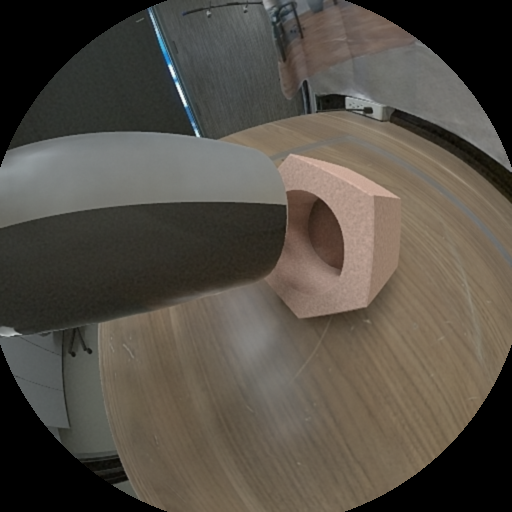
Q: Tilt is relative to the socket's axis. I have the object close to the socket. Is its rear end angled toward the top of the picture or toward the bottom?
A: Top
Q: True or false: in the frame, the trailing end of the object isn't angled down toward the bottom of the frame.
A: True
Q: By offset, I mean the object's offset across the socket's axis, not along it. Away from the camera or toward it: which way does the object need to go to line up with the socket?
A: away
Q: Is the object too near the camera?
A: Yes
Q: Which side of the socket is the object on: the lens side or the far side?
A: the lens side
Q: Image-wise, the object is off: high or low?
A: High
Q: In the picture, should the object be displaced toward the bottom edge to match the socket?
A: Yes
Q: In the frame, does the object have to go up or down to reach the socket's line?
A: It has to go down in the frame.
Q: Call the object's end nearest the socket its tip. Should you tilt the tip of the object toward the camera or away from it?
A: toward
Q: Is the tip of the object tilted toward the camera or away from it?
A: away
